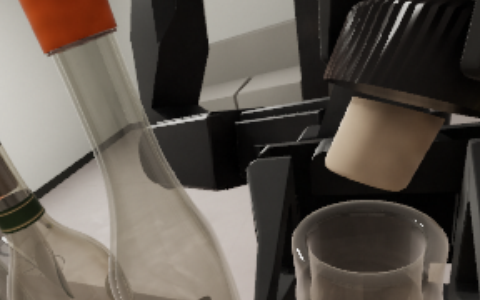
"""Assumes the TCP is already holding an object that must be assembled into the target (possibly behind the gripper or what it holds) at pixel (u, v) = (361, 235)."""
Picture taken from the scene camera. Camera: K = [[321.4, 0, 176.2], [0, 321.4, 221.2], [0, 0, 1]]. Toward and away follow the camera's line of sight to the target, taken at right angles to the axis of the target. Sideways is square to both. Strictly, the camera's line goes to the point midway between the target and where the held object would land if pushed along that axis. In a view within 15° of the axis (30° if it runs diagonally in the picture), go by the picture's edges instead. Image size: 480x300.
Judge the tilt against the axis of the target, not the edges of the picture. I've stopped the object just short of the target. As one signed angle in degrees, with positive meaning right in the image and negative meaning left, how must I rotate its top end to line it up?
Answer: -25°

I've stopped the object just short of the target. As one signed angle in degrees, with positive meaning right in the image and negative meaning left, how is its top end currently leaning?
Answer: 25°

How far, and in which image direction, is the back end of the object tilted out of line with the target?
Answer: 25° to the right

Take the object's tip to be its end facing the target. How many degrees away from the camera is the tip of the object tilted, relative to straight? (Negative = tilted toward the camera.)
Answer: -20°
